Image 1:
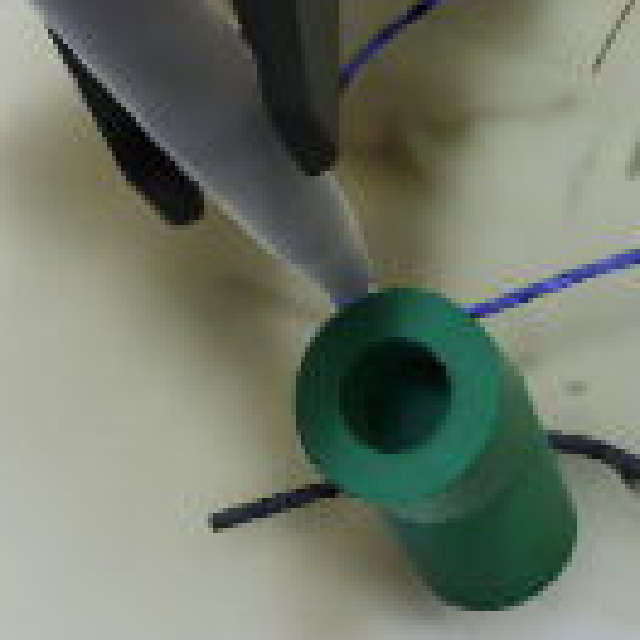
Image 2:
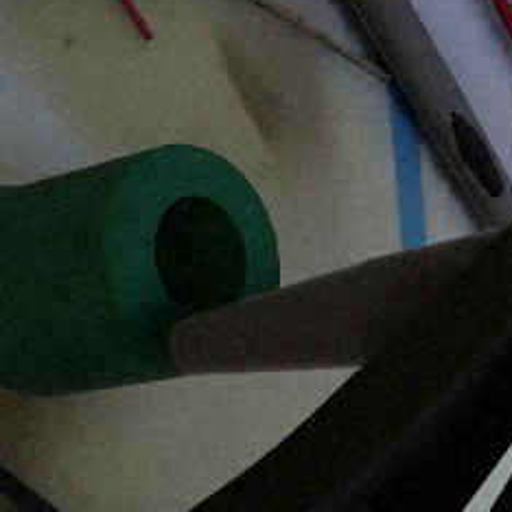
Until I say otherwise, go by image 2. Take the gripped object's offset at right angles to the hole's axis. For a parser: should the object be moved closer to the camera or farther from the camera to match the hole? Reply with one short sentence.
It should be moved farther from the camera.
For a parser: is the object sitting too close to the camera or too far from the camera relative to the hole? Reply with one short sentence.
It is too close to the camera.
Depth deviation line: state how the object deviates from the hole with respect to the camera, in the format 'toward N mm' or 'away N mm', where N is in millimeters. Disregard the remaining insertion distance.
toward 10.5 mm
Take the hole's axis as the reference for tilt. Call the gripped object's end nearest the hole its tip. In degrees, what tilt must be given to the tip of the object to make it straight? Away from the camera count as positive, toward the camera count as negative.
-3°
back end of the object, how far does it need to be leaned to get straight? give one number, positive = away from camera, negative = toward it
+3°
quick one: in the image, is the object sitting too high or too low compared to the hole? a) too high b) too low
b
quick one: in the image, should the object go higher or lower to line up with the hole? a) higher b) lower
a
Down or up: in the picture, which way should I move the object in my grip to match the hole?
up
